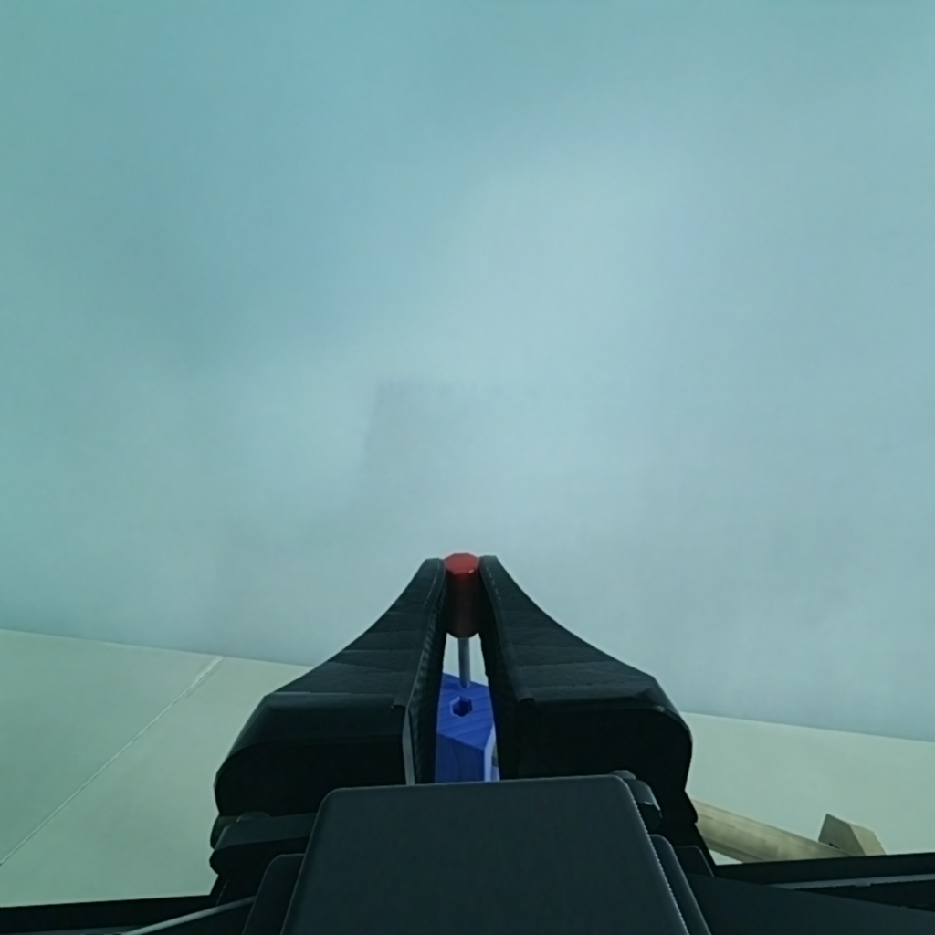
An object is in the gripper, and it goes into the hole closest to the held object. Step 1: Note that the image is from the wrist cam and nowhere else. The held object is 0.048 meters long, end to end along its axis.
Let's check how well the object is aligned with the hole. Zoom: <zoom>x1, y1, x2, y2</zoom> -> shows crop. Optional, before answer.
<zoom>420, 610, 560, 750</zoom>
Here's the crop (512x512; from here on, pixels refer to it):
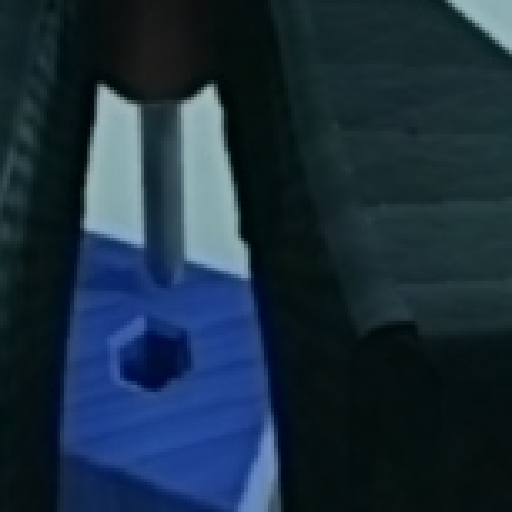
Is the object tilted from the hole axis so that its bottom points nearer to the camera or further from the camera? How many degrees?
nearer, 1°
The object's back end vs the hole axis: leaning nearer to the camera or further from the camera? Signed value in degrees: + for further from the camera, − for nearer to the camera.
1
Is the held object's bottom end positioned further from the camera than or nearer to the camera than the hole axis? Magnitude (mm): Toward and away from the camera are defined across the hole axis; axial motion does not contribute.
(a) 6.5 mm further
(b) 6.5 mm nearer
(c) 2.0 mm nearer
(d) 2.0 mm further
a
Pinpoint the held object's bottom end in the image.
(165, 280)
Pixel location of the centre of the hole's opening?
(150, 353)
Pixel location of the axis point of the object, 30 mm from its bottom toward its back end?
(156, 3)
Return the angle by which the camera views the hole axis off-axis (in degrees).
42°
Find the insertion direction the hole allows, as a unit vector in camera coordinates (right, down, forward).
[0.01, 0.97, 0.25]
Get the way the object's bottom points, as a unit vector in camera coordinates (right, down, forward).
[0.03, 0.97, 0.23]
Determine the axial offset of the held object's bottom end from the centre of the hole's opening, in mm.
1.2 mm
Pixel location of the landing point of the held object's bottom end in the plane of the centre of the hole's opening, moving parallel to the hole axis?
(165, 291)
